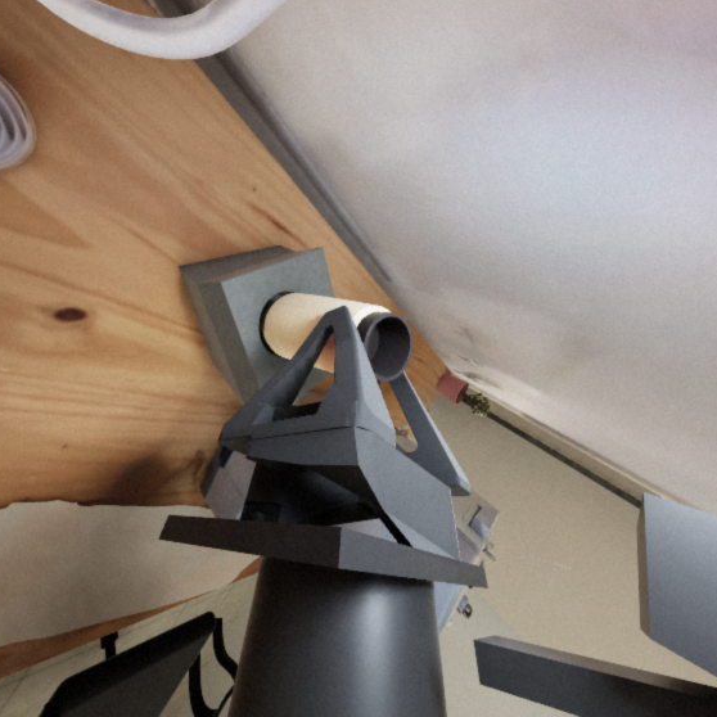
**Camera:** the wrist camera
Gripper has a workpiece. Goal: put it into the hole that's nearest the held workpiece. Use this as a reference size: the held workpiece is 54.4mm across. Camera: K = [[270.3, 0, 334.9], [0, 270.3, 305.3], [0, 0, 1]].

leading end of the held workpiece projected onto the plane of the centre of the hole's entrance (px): (286, 324)
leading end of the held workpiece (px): (292, 325)
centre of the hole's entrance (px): (287, 324)
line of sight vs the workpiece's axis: 26°
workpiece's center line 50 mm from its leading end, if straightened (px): (337, 330)
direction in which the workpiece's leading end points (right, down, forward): [-0.57, -0.04, 0.82]
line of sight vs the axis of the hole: 39°
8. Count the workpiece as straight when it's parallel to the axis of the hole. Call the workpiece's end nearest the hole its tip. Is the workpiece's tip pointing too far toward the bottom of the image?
No
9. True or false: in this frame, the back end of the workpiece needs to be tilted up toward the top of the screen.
True
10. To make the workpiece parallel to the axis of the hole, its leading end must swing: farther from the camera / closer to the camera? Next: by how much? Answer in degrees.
closer, 14°
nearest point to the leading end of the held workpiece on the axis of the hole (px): (293, 325)
